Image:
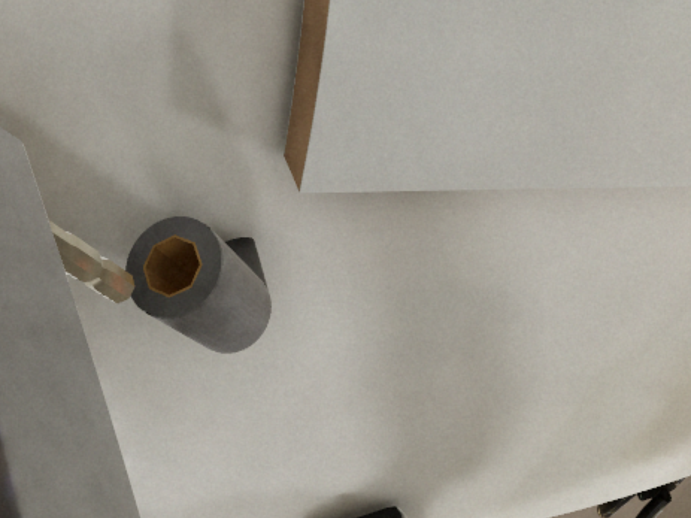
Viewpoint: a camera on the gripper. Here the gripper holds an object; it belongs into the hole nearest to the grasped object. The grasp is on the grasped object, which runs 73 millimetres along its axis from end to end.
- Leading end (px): x=120, y=287
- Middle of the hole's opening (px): x=172, y=265
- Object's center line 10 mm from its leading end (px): x=92, y=268
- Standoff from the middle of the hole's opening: 13.1 mm
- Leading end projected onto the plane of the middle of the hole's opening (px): x=149, y=304
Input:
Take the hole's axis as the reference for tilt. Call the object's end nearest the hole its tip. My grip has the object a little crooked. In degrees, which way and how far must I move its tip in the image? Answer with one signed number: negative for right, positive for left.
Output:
3°
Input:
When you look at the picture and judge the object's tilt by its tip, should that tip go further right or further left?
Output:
The tip should go further left.
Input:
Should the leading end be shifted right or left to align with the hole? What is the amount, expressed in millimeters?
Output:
6.0 mm right
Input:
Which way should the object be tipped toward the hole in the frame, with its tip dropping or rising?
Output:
rising
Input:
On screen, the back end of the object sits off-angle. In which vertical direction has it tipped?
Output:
Up
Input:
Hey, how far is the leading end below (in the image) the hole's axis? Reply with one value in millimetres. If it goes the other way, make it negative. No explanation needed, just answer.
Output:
6.9
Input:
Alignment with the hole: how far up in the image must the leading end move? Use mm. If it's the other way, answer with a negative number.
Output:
6.9
